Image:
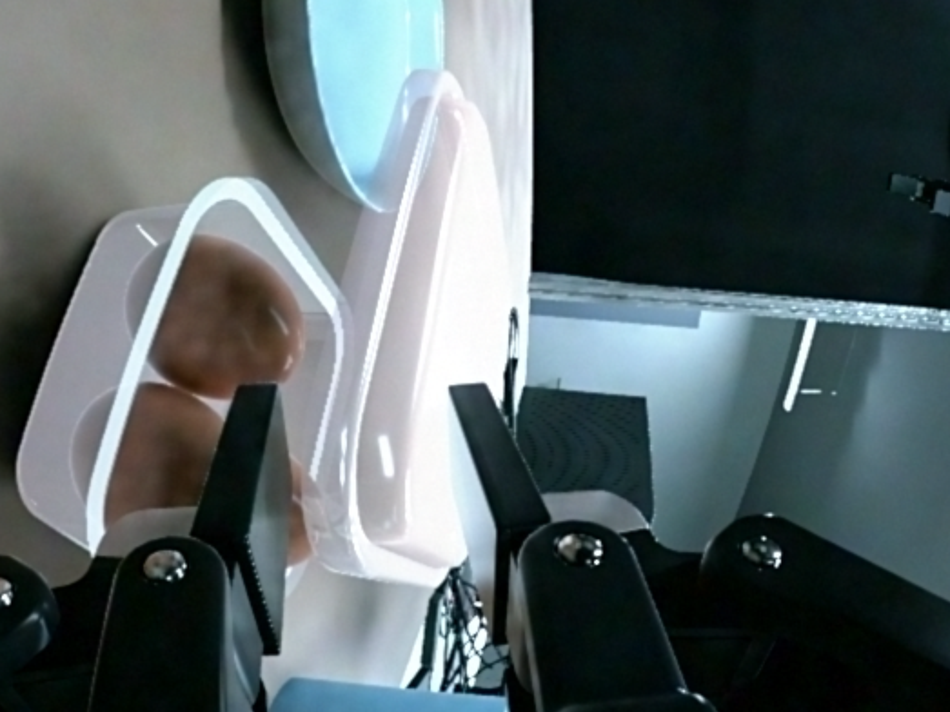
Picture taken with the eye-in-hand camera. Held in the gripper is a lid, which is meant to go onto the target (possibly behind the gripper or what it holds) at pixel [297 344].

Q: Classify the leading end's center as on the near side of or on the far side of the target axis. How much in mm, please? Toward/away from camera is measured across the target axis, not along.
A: far side, 2.7 mm
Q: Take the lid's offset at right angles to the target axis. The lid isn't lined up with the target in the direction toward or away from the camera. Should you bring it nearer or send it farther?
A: Nearer
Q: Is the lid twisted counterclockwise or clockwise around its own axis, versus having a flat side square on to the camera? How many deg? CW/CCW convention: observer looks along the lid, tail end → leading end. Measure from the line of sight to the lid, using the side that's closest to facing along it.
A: clockwise, 23°
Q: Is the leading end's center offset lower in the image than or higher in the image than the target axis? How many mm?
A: higher, 0.6 mm
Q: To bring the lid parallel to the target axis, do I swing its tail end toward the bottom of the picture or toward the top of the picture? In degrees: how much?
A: down, 1°
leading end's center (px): [425, 356]
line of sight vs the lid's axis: 76°
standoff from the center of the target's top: 30.7 mm
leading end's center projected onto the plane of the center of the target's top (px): [302, 342]
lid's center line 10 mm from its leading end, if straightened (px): [468, 361]
